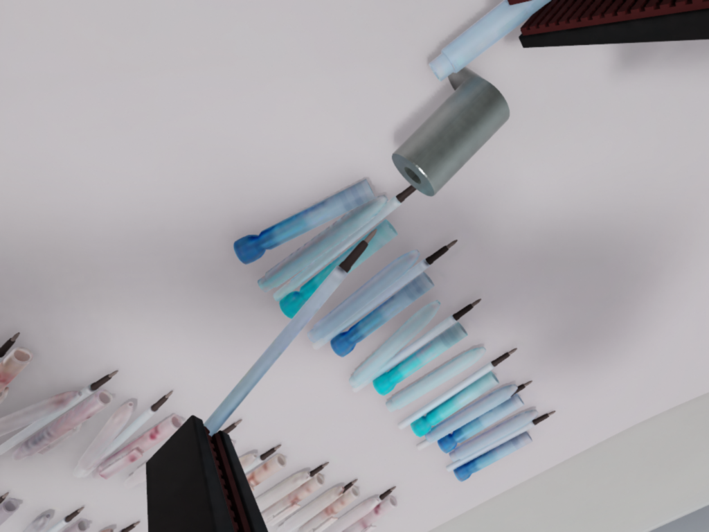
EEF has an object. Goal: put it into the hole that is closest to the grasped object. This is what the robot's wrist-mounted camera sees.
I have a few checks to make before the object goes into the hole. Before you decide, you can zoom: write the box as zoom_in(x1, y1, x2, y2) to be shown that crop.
zoom_in(300, 130, 480, 310)
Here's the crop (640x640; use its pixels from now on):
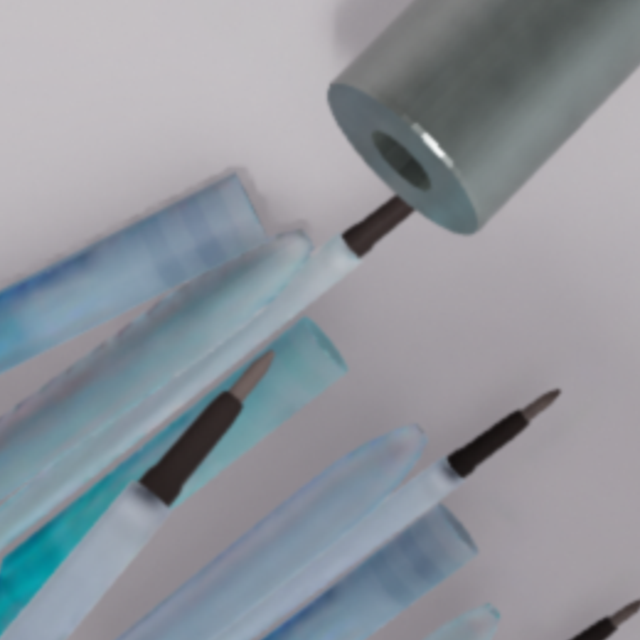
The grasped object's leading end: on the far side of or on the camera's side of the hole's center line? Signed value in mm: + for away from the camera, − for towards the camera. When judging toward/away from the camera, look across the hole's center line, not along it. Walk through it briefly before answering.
Leading end at [273, 350], hole at [401, 161]
Gap along the axis ≈ 25.1 mm
Pushed straight in, it lands at [431, 189]
Its miss has a component of 1.8 px towards the camera
Scale that way ≈ 2.58 px/mm
Offset = 1.8 / 2.58 = 0.7 mm
Answer: -0.7
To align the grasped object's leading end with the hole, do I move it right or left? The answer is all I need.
left
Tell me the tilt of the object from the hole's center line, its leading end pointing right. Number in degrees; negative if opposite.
-4
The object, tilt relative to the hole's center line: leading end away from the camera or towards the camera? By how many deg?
away, 6°
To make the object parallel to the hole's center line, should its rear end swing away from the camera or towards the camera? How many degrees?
away, 6°
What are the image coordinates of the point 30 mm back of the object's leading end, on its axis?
[97, 560]
